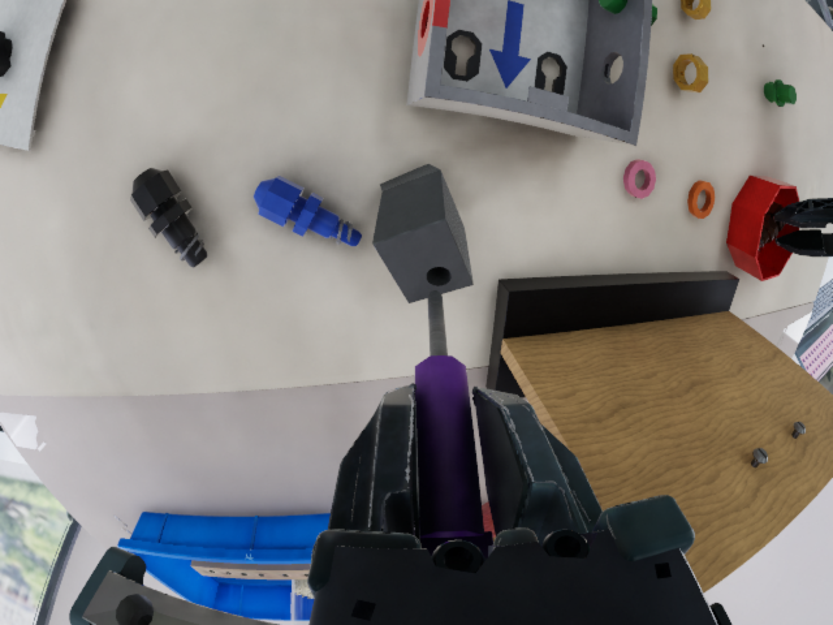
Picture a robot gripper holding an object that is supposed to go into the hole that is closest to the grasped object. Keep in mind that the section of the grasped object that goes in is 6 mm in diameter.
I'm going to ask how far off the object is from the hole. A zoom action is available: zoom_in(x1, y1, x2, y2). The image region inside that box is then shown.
zoom_in(360, 220, 500, 360)
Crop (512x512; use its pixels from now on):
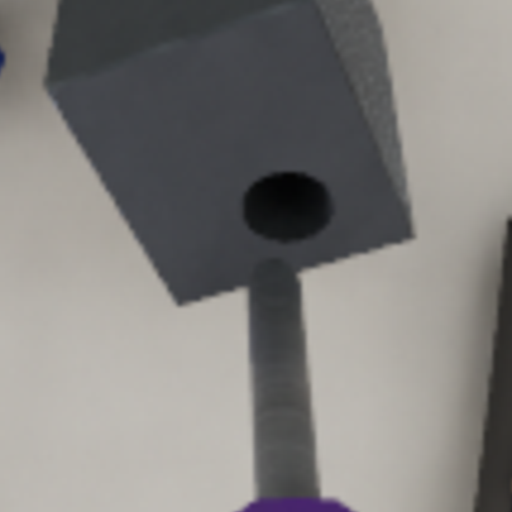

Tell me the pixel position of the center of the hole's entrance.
x=287, y=207

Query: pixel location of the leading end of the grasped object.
x=272, y=269

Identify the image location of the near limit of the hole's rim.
x=286, y=172

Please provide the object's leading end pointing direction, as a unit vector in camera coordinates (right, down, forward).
[0.00, -0.64, 0.77]

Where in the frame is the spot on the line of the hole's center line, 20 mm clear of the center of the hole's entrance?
x=293, y=332

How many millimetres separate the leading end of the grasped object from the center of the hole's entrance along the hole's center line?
10.2 mm

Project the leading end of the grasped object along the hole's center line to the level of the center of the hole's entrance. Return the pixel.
x=270, y=208

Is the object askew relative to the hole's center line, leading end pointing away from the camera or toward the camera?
Away
